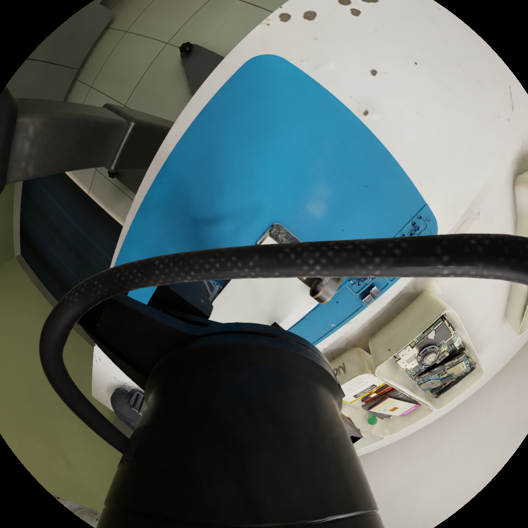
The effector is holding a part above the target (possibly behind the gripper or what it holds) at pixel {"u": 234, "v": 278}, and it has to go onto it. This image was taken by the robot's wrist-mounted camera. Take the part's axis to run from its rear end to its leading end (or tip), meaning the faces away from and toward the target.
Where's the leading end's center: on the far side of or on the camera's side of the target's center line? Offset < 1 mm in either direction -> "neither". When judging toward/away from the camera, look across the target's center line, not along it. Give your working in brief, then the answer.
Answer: Leading end at x=260, y=305, target at x=234, y=278
Gap along the axis ≈ 1.0 mm
Pushed straight on, it lands at x=260, y=304
Its miss has a component of 16.5 px away from the camera
Scale that way ≈ 1.01 px/mm
Offset = 16.5 / 1.01 = 16.3 mm
Answer: far side
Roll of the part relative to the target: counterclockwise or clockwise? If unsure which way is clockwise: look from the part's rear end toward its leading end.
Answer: counterclockwise
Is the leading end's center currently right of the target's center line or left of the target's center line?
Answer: right
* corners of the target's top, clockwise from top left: x=262, y=45, x=445, y=233, x=229, y=396, x=101, y=304
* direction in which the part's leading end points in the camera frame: [0.10, -0.41, 0.91]
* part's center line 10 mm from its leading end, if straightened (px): x=258, y=312
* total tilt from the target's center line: 1 degree
